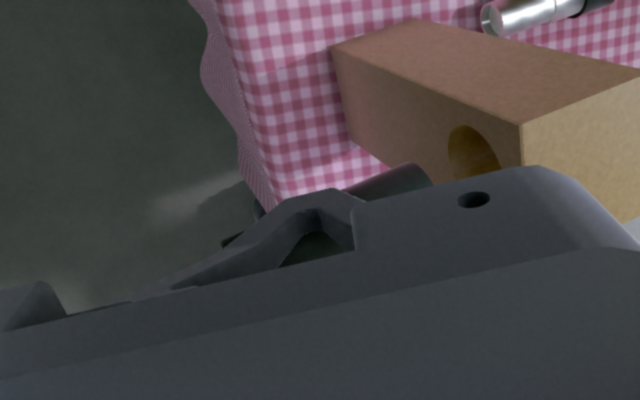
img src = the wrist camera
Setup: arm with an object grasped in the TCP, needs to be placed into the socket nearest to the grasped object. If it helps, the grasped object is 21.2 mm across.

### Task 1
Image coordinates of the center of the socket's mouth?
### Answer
x=474, y=169
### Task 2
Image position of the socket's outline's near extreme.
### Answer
x=498, y=160
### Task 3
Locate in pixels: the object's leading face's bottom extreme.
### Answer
x=438, y=235
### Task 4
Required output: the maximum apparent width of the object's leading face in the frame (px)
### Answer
80
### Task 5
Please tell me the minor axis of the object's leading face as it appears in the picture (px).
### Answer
31
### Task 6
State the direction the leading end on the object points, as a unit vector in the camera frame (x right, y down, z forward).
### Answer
[0.90, -0.38, 0.23]
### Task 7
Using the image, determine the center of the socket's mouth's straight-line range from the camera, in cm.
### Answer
16.7 cm
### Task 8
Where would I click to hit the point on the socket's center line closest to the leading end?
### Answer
x=415, y=194
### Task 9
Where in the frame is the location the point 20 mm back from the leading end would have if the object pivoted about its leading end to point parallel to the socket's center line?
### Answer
x=354, y=227
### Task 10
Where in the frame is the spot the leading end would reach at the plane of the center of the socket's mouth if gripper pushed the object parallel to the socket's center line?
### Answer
x=482, y=173
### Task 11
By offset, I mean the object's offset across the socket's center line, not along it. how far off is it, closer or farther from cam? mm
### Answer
closer, 3.1 mm
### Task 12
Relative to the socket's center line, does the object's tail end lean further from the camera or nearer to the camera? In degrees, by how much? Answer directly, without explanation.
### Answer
0°
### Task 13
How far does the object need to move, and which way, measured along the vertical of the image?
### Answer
1.7 mm toward the top
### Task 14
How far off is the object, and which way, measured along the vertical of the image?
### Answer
1.7 mm toward the bottom
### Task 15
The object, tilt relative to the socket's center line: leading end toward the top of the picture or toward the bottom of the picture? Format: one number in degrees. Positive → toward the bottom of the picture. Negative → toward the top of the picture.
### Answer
-1
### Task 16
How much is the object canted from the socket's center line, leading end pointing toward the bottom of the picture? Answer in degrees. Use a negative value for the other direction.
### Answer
-1
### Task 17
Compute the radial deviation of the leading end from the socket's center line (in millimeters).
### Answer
3.5
